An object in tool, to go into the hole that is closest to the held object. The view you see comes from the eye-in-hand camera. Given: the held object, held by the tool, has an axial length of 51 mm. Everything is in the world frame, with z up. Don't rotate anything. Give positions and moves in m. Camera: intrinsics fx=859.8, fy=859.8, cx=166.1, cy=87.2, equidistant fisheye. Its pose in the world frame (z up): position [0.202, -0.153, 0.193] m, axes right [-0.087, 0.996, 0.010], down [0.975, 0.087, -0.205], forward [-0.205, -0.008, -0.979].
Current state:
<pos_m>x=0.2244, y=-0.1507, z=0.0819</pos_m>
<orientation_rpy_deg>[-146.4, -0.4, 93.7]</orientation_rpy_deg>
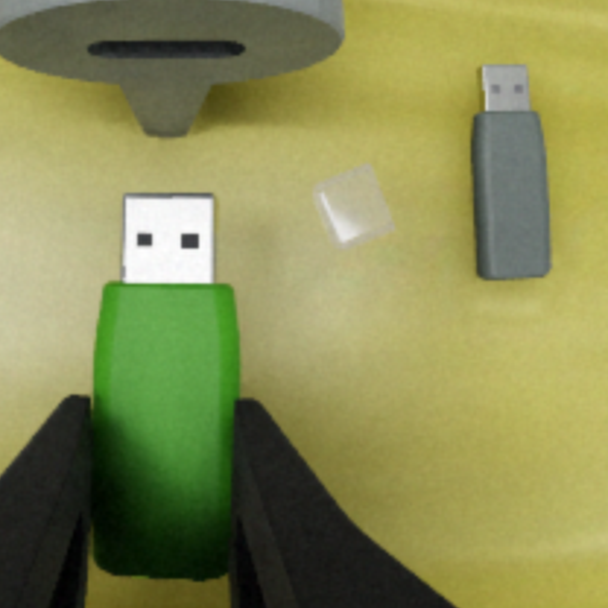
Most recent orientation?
[-146.4, -0.4, 93.7]
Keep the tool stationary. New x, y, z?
x=0.2244, y=-0.1507, z=0.0819
